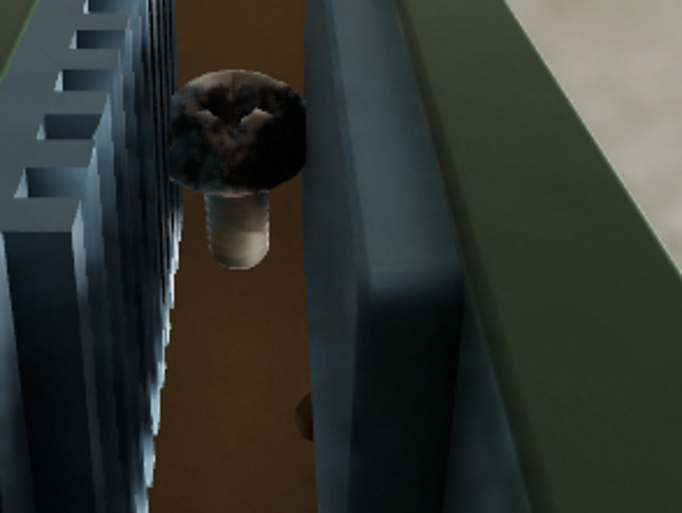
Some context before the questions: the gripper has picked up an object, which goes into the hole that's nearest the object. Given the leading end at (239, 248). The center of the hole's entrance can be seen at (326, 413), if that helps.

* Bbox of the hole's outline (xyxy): [294, 385, 359, 443]
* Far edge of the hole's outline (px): (314, 388)
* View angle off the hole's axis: 36°
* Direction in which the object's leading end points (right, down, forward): [0.02, 0.66, 0.75]
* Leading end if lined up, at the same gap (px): (239, 231)
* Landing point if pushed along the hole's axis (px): (327, 430)
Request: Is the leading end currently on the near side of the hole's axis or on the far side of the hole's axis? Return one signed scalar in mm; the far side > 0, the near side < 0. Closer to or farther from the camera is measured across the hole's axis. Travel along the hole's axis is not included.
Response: -2
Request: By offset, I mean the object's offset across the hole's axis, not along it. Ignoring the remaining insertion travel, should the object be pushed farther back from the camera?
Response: Yes.
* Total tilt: 16°
